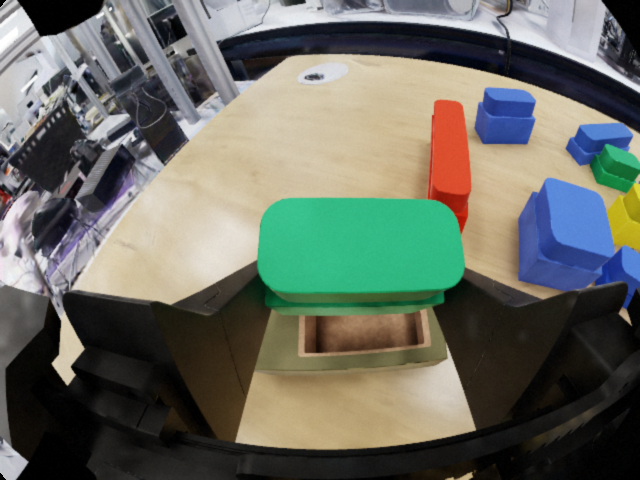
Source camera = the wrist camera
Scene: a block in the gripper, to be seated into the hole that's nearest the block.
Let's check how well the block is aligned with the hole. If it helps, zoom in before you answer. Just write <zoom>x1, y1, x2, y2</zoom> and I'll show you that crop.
<zoom>180, 150, 480, 450</zoom>
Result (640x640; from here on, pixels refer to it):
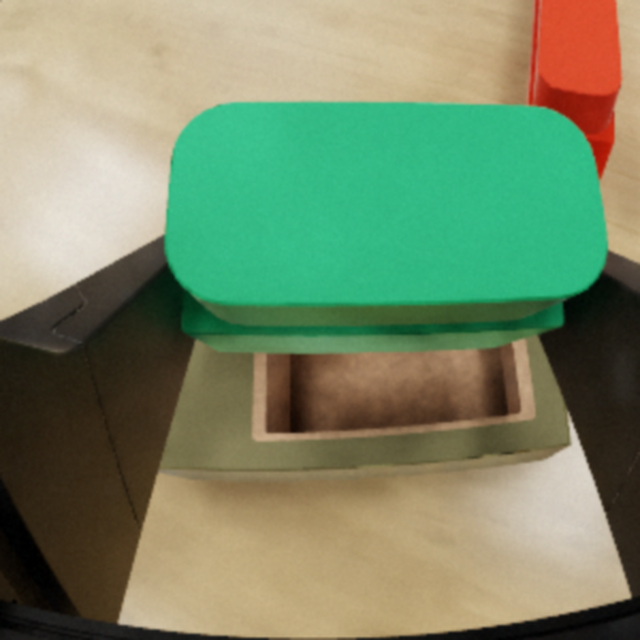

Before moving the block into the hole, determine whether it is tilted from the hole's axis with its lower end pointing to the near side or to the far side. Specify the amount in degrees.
far side, 15.0°

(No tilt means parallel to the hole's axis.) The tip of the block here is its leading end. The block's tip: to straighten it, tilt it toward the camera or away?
Toward, by 15.0°.

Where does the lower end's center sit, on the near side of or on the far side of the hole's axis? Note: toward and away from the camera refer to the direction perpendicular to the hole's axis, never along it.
far side

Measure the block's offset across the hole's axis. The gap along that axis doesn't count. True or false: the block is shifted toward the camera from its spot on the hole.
False

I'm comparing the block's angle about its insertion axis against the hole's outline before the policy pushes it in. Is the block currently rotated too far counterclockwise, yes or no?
No.

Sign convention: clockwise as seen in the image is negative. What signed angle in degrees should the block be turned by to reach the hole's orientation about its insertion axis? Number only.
1.9

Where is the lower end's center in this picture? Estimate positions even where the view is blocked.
[358, 283]

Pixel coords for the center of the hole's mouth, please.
[388, 361]

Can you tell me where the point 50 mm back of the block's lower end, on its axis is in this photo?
[388, 215]

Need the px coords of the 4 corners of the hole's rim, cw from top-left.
[267, 310], [503, 285], [521, 413], [265, 433]

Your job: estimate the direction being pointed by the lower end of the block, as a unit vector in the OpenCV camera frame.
[0.01, 0.34, 0.94]

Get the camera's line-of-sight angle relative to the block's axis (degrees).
12.2°

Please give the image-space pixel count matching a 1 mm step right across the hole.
3.7

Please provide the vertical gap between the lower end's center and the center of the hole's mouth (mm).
33 mm

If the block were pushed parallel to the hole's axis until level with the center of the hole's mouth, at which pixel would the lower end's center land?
[374, 329]

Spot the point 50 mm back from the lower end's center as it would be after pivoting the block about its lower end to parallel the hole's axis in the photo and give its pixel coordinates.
[312, 156]
